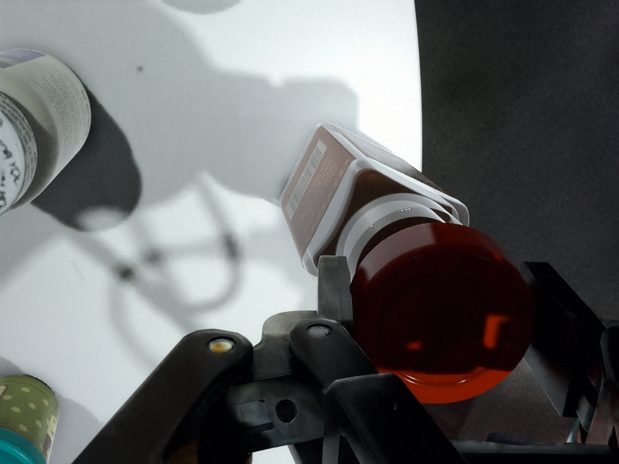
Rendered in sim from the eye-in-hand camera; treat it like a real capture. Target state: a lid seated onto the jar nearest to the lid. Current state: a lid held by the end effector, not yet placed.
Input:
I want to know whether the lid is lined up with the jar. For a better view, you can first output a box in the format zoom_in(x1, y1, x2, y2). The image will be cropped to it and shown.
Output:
zoom_in(270, 110, 560, 400)
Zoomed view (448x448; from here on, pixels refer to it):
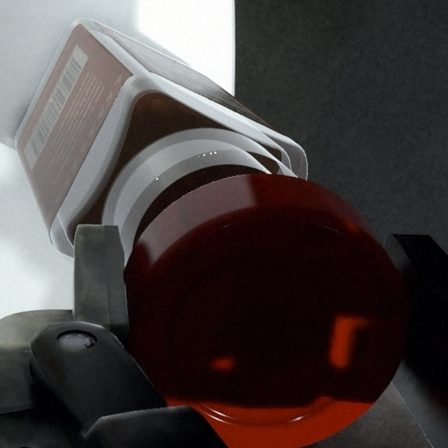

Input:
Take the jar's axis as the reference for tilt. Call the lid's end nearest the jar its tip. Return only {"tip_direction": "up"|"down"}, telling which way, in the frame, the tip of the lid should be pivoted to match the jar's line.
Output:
{"tip_direction": "down"}

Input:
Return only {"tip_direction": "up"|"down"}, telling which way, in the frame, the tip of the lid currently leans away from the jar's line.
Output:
{"tip_direction": "up"}

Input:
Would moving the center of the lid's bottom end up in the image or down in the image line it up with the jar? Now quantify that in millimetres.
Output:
up, 1.7 mm

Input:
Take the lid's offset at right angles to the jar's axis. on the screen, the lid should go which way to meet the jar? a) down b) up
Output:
b
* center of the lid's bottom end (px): (252, 296)
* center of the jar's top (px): (220, 252)
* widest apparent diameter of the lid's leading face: 269 px
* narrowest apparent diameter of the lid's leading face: 232 px
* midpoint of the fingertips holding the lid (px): (245, 274)
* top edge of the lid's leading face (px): (262, 172)
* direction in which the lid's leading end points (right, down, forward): [-0.01, -0.38, 0.93]
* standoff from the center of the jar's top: 15.7 mm
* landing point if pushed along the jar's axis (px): (224, 260)
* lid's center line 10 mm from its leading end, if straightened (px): (272, 322)
